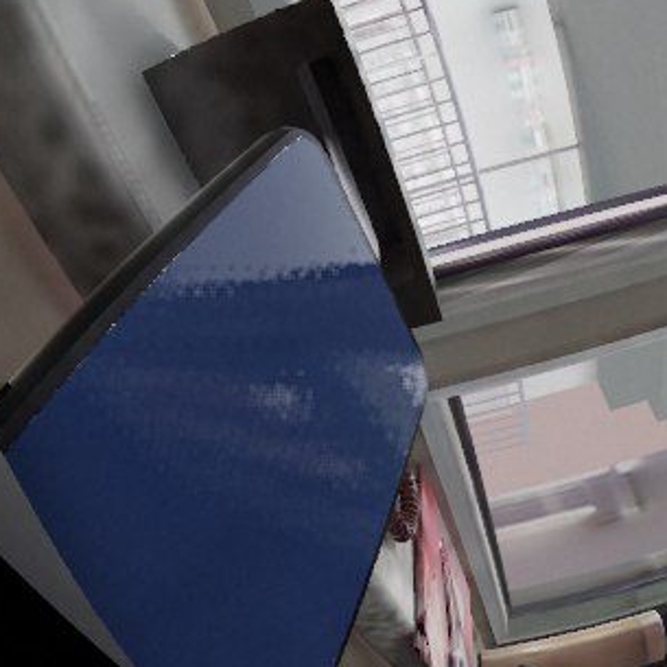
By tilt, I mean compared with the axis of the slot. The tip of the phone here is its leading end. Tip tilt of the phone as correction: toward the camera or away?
As correction, the tip should be tilted 3.3° away from the camera.
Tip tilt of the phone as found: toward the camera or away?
As found, the tip is tilted 3.3° toward the camera.
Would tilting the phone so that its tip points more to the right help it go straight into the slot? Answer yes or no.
no
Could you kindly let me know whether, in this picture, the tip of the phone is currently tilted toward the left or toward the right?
The tip is tilted toward the right.
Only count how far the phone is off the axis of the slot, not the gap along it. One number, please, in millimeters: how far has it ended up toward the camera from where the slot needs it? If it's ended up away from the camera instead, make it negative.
-4 mm
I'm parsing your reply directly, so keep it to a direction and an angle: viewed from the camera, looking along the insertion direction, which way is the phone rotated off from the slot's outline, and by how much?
counterclockwise 5.6°
